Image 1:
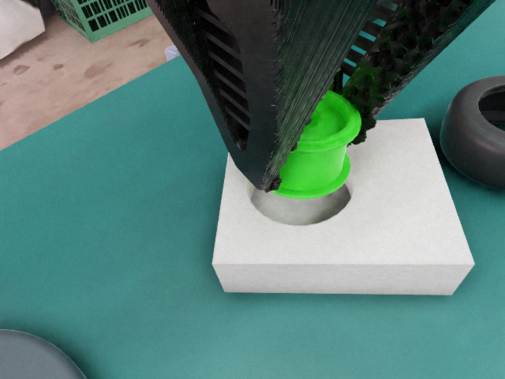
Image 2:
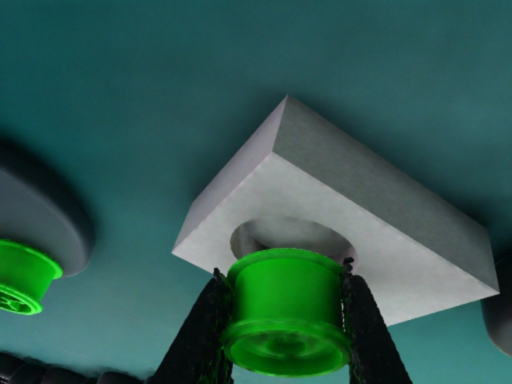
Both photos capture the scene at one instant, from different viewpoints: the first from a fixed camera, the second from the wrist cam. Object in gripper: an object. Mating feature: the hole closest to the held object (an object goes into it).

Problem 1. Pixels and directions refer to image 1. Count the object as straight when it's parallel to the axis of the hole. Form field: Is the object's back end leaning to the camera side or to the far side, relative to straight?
The back end leans 6° to the far side.

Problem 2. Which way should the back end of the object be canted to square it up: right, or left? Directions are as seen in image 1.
It should be canted left.
